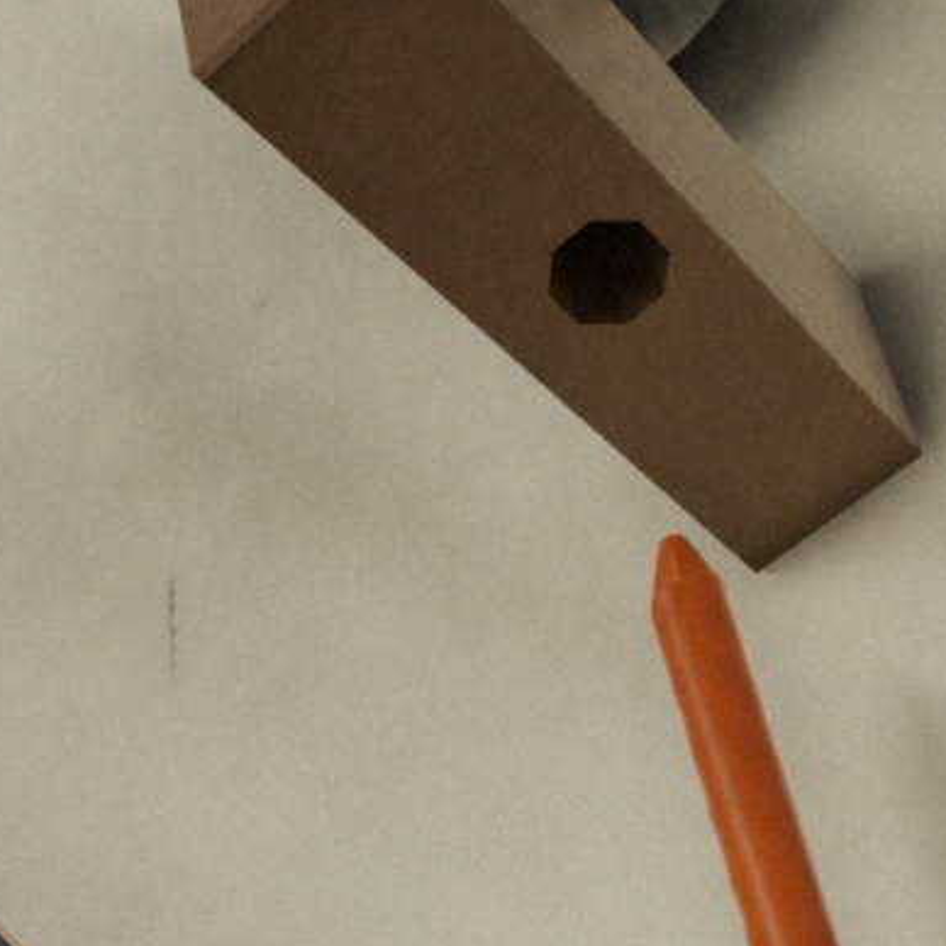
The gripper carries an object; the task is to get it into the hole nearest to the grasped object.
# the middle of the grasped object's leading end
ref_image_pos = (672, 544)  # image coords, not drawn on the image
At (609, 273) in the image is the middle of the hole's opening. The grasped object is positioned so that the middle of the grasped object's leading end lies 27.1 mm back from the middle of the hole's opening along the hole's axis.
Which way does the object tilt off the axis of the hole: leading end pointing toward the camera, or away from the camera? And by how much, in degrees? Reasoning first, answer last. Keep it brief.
If it were straight, the object would be seen about 45° from end-on
It's seen about 54° from end-on
Its rear end leans 54 - 45 = 9° away from the camera, so its leading end points toward the camera
Final answer: Toward, 9 degrees

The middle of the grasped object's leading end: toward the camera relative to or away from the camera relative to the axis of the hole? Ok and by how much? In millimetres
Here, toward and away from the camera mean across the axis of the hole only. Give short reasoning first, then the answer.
Leading end at (672, 544), hole at (609, 273)
Gap along the axis ≈ 27.1 mm
Pushed straight in, it lands at (608, 336)
Its miss has a component of 59.8 px away from the camera
Scale that way ≈ 9.26 px/mm
Offset = 59.8 / 9.26 = 6.5 mm
Final answer: Away, 6.5 mm
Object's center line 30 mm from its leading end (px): (762, 842)
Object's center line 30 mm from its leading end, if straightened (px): (754, 810)
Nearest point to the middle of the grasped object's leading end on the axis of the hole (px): (674, 483)
